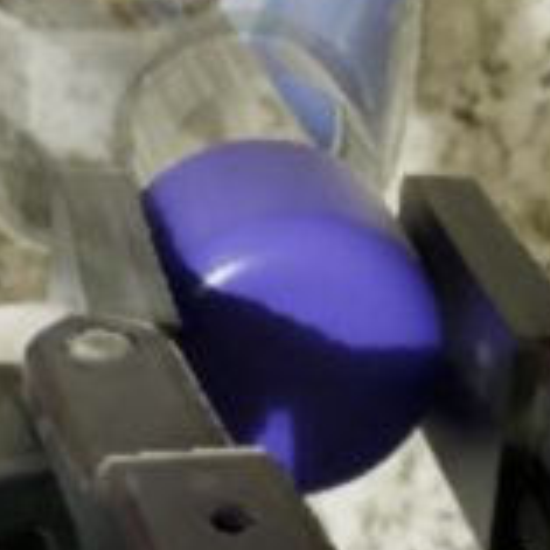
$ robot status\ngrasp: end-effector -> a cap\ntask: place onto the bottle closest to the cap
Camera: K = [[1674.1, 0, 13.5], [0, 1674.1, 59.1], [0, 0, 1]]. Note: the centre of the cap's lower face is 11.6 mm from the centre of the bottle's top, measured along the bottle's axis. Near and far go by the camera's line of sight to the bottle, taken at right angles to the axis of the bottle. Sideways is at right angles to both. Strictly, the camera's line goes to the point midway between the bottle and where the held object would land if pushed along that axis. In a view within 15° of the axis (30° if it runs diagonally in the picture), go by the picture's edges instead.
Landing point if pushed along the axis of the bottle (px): (230, 229)
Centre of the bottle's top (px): (267, 186)
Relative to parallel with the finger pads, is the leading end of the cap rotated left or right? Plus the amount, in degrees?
Left, 1°
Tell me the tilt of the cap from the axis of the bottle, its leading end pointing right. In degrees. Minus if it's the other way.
2
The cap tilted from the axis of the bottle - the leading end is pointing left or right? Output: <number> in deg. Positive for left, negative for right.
-2
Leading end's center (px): (252, 275)
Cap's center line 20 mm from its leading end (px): (295, 379)
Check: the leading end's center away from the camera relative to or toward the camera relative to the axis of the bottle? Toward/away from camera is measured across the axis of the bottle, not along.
Away
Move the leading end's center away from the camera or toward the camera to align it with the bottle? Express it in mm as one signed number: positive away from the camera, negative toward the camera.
-2.7
